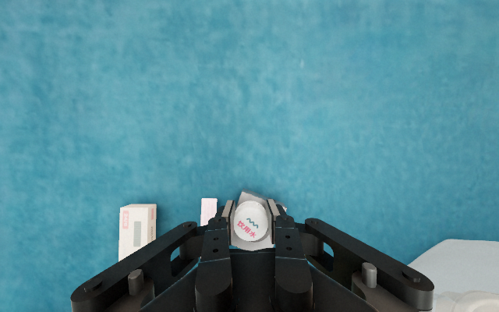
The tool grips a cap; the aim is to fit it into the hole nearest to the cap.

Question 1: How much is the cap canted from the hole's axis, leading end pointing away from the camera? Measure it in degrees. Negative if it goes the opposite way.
-8

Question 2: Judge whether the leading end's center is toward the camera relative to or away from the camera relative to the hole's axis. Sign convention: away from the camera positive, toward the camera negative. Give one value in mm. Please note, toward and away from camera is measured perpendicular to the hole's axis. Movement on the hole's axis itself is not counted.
-10.0

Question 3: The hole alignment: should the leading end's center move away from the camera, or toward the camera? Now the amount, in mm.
away, 10.0 mm
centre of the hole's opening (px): (254,225)
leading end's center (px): (250,216)
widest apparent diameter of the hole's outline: 34 px
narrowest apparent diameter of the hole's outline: 33 px
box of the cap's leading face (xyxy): [234, 200, 266, 231]
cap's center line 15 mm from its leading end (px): (250,224)
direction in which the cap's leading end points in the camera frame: [-0.01, -0.08, 1.00]

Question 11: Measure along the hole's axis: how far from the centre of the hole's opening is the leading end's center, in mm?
Hard to tell at this size: roughly 0 to 16 mm. A closer look would help.
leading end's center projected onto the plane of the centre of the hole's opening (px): (250,215)
